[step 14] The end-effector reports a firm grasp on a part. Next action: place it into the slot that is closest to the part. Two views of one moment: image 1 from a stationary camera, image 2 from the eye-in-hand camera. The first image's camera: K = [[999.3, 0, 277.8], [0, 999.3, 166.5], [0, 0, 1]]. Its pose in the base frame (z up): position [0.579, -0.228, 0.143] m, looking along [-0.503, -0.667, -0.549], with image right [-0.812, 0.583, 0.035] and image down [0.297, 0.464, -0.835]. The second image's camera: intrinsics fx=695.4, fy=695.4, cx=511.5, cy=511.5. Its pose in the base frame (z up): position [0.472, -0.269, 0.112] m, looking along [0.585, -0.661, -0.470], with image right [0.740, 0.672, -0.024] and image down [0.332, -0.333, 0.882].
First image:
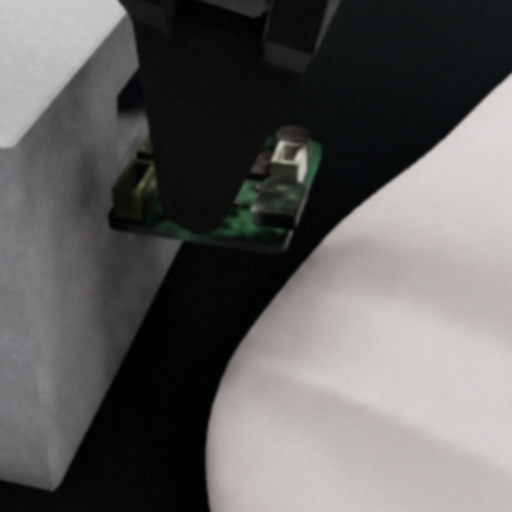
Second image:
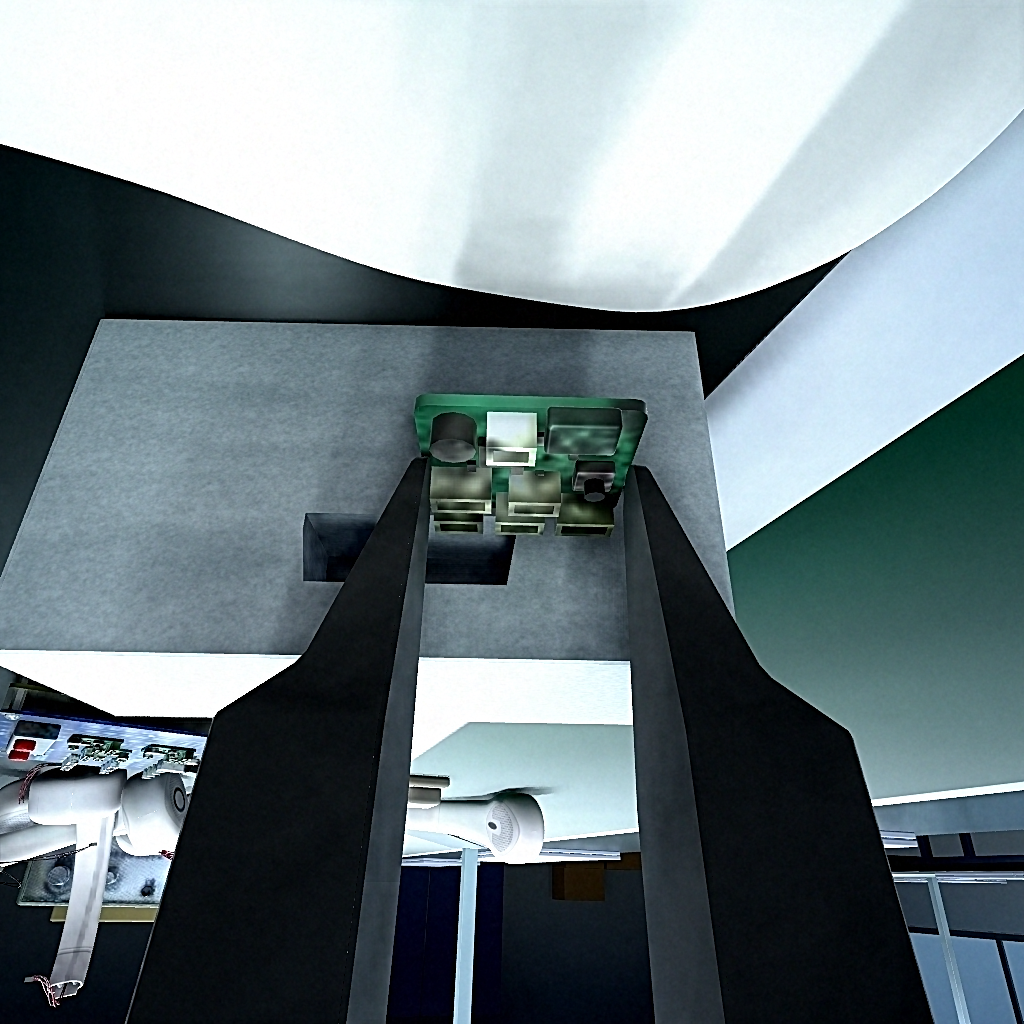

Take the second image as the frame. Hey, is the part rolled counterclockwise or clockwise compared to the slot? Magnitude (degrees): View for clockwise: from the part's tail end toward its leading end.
0°
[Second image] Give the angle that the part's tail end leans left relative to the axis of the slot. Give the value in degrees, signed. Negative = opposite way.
-1
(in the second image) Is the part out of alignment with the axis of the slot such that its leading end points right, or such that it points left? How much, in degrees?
left, 1°
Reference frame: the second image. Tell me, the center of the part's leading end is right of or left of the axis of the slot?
right
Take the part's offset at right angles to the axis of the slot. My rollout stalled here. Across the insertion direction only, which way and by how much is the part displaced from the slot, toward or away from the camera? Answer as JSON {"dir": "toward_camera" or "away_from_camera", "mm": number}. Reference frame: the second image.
{"dir": "away_from_camera", "mm": 1}
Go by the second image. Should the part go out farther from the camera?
No
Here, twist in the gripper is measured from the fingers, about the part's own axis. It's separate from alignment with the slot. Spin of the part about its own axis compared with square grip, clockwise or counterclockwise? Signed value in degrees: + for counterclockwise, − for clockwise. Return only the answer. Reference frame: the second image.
1
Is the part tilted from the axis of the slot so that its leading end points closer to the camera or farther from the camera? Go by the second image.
farther
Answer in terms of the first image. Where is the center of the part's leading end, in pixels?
(137, 158)
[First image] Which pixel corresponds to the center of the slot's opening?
(150, 82)
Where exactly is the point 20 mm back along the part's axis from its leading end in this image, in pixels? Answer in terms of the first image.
(282, 179)
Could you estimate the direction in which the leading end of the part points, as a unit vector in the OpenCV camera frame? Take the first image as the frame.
[-0.97, -0.13, 0.20]
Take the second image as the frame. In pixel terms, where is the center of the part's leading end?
(522, 518)
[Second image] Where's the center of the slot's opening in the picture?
(408, 548)
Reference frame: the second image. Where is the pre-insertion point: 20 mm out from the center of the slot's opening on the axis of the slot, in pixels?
(386, 468)
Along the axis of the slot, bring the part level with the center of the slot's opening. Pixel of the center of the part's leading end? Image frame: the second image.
(521, 529)
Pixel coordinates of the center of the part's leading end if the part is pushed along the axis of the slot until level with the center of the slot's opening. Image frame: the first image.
(115, 155)
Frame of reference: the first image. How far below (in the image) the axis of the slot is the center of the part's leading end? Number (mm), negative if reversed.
11
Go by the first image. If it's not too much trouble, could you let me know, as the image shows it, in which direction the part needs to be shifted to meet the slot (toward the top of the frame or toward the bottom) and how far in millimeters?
Toward the top of the frame, 11 mm
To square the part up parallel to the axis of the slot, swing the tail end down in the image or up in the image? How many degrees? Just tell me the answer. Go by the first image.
down, 1°
